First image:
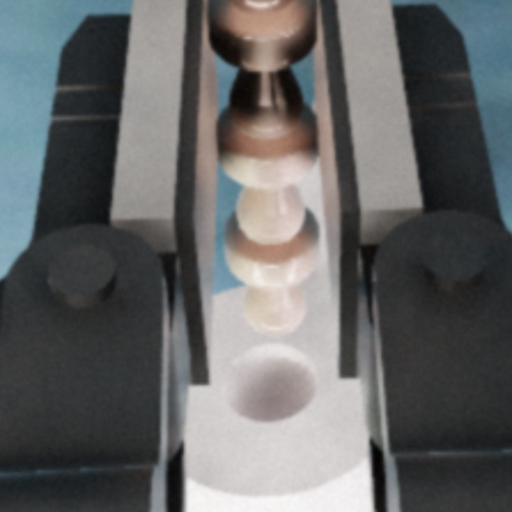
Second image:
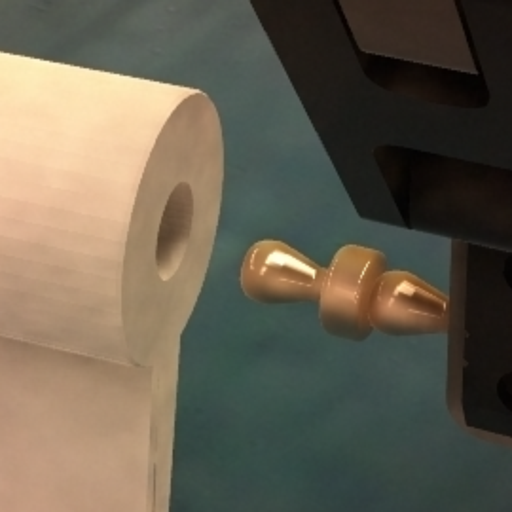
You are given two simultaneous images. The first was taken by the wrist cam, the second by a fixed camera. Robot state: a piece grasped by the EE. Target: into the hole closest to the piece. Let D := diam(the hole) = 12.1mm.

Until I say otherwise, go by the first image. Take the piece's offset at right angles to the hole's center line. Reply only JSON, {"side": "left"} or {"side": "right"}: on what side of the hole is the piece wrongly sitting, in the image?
{"side": "right"}
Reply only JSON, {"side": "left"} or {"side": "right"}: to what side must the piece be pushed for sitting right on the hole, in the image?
{"side": "left"}
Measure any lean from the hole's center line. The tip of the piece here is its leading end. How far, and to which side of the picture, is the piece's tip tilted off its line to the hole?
3.1° to the left
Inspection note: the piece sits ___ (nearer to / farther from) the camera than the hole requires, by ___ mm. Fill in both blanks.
Farther from, 1.8 mm
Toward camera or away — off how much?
1.8 mm away from the camera.
